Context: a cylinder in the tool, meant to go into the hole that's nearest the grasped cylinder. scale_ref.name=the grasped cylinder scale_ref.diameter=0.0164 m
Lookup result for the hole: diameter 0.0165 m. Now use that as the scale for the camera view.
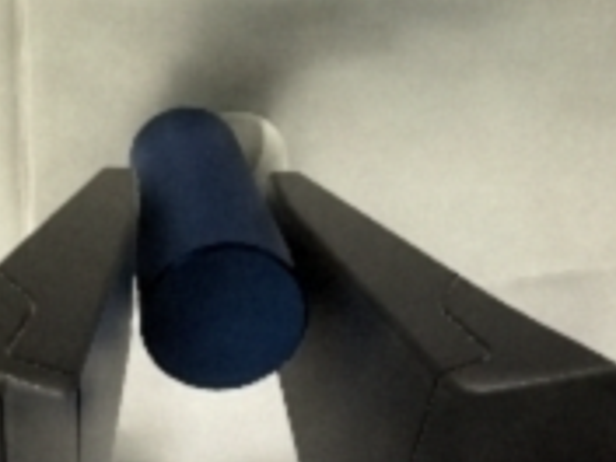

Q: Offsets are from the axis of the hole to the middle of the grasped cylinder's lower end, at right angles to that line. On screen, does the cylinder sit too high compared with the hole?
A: Yes
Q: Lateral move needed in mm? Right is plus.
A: 8.1 mm
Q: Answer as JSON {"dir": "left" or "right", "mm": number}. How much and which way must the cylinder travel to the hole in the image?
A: {"dir": "right", "mm": 8.1}
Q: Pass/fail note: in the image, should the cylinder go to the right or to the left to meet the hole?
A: To the right
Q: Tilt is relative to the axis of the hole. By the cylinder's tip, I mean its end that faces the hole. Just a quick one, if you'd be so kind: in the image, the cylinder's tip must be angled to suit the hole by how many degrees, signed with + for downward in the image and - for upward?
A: +3°
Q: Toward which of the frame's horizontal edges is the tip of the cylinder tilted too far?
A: Toward the top edge
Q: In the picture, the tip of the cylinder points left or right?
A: right
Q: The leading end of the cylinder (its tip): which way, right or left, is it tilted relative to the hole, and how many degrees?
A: Right, 5°
